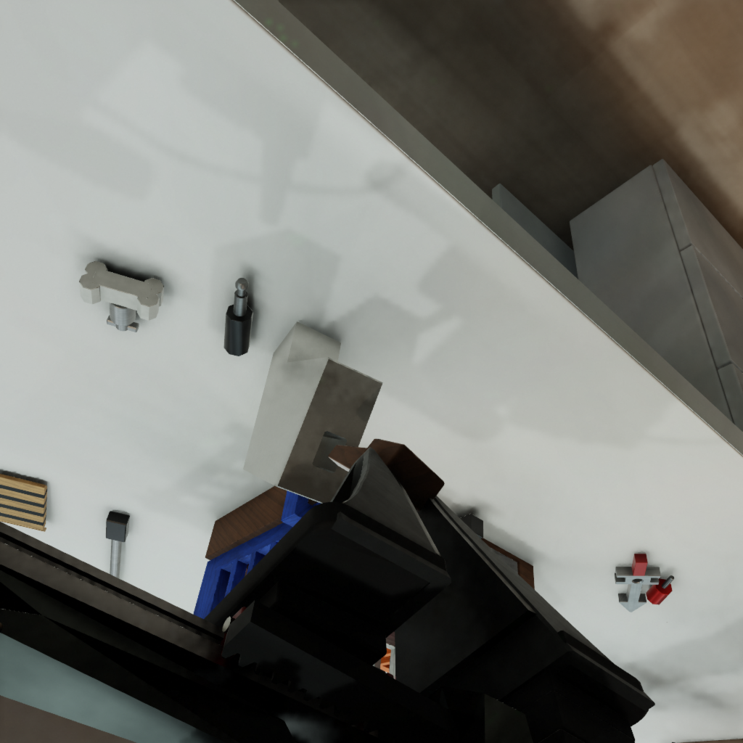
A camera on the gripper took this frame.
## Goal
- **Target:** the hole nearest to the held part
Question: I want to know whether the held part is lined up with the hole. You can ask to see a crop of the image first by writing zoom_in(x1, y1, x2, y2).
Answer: zoom_in(280, 390, 380, 490)
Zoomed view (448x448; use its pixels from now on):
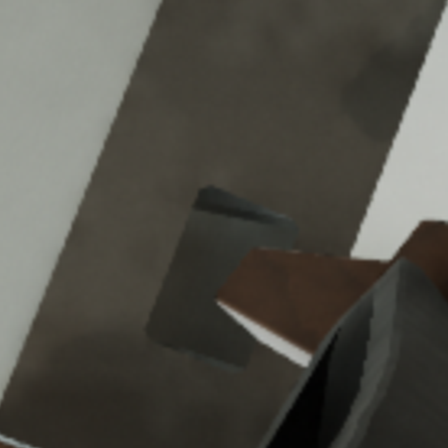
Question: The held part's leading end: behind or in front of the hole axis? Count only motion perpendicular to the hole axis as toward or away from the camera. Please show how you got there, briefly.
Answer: Leading end at [258, 293], hole at [222, 279]
Gap along the axis ≈ 18.4 mm
Pushed straight in, it lands at [184, 273]
Its miss has a component of 38.7 px toward the viewer
Scale that way ≈ 10.98 px/mm
Offset = 38.7 / 10.98 = 3.5 mm
So: In front
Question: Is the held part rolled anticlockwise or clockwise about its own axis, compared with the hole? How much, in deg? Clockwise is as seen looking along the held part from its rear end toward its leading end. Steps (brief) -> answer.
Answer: Across its leading end, its midline runs from [236, 321] to [280, 265]
Matched to the hole, that would run from [245, 327] to [271, 260]
So it's rolled about 18° clockwise
So: Clockwise, 18°
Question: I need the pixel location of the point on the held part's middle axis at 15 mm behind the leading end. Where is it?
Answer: [327, 315]
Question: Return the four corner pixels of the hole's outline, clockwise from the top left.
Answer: [202, 181], [302, 223], [242, 377], [141, 337]
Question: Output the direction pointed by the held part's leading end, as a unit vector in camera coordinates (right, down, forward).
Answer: [-0.39, 0.00, 0.92]
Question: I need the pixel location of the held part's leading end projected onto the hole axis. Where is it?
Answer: [299, 299]
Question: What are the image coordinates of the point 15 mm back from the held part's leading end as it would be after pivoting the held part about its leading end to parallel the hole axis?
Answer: [327, 311]
